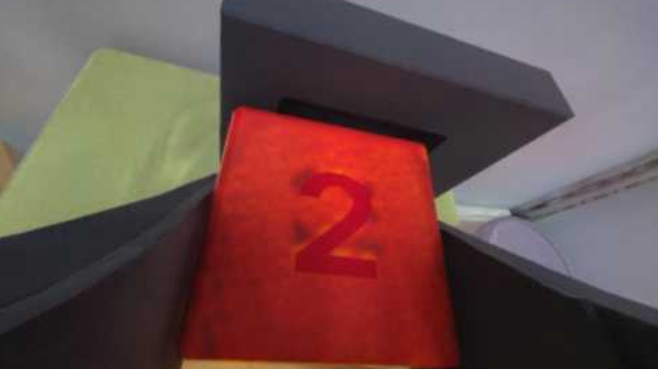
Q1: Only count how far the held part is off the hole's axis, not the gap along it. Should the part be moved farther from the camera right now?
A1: Yes
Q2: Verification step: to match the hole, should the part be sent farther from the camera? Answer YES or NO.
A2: YES
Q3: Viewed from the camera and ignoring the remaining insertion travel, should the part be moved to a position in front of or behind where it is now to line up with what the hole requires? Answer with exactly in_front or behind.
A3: behind
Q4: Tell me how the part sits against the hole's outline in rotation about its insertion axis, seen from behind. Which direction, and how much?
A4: Counterclockwise, 2 degrees
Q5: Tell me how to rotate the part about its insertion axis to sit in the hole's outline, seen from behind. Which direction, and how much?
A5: Clockwise, 2 degrees
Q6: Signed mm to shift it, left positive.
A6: -10.4 mm
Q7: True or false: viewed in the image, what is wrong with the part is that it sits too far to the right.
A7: False
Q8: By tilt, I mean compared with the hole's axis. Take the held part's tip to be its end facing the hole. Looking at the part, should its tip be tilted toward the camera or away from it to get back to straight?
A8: away
